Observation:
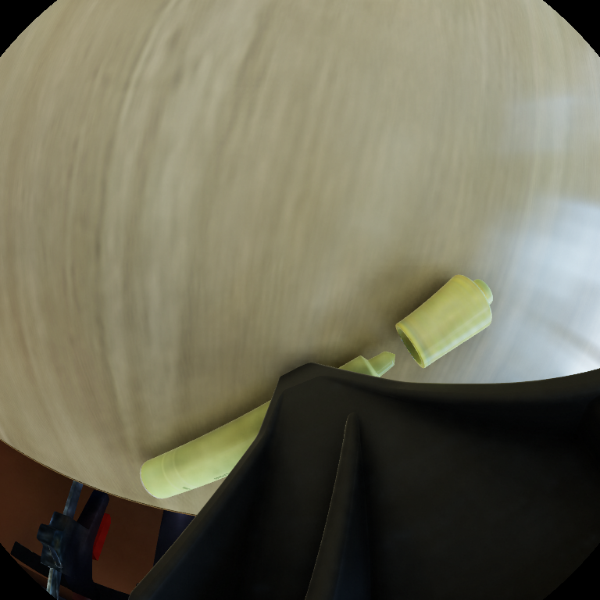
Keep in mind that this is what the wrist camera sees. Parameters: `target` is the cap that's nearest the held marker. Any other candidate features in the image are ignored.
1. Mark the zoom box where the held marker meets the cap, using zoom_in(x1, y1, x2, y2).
zoom_in(350, 290, 450, 390)
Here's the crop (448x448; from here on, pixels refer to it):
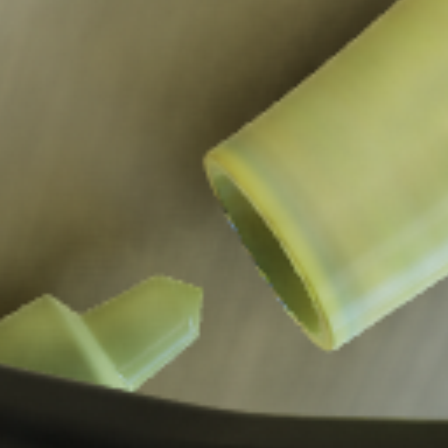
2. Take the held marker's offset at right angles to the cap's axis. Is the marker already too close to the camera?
No
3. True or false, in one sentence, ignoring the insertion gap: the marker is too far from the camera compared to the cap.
True, it is too far from the camera.
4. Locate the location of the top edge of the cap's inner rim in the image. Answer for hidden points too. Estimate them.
(215, 173)
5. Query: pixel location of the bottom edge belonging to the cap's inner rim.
(318, 334)
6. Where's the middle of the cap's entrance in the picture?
(267, 253)
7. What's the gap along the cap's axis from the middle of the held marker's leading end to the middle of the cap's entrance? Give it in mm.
4.5 mm
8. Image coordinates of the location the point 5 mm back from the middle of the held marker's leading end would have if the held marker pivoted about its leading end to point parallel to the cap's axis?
(140, 328)
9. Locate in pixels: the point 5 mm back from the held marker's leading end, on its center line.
(141, 330)
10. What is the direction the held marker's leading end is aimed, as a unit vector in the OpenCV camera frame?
[0.83, -0.56, -0.08]
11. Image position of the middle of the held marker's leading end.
(202, 288)
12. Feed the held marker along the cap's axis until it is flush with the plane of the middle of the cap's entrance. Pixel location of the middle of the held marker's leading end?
(256, 251)
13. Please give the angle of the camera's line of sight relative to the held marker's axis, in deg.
84 degrees
